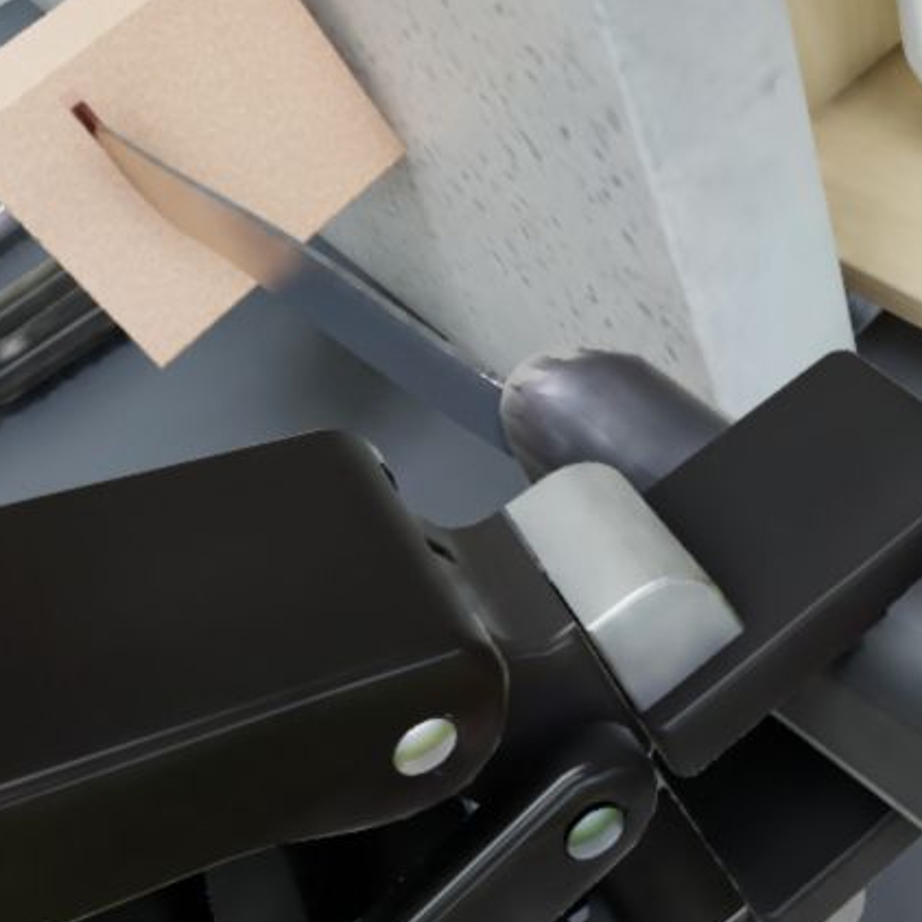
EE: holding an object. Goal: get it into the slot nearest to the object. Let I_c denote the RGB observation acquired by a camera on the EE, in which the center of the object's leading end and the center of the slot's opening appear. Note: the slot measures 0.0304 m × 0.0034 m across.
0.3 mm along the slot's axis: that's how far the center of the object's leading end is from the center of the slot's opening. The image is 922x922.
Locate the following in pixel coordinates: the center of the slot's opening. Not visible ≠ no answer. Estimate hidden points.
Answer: (120, 155)
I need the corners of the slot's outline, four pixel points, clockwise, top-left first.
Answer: (69, 109), (82, 99), (168, 199), (156, 208)
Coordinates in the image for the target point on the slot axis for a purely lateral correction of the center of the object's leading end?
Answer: (120, 156)
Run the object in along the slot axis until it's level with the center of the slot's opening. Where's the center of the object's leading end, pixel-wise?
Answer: (115, 161)
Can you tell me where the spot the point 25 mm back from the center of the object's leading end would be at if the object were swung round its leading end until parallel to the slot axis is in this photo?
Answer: (149, 188)
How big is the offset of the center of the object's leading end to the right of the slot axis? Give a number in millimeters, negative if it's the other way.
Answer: -1.0
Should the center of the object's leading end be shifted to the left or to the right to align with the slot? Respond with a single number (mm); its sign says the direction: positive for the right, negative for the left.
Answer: 1.0
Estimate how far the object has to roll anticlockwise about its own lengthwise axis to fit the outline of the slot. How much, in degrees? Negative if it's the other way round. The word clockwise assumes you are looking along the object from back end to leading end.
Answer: 3
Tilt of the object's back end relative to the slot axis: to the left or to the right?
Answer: Right
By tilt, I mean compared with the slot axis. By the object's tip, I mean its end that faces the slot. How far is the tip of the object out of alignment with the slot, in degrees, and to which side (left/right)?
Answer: 4 degrees, left
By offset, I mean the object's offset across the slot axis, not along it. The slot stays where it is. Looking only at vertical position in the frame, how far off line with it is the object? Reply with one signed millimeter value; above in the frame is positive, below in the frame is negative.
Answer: -1.2 mm
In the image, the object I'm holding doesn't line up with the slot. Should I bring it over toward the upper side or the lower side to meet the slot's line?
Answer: upper
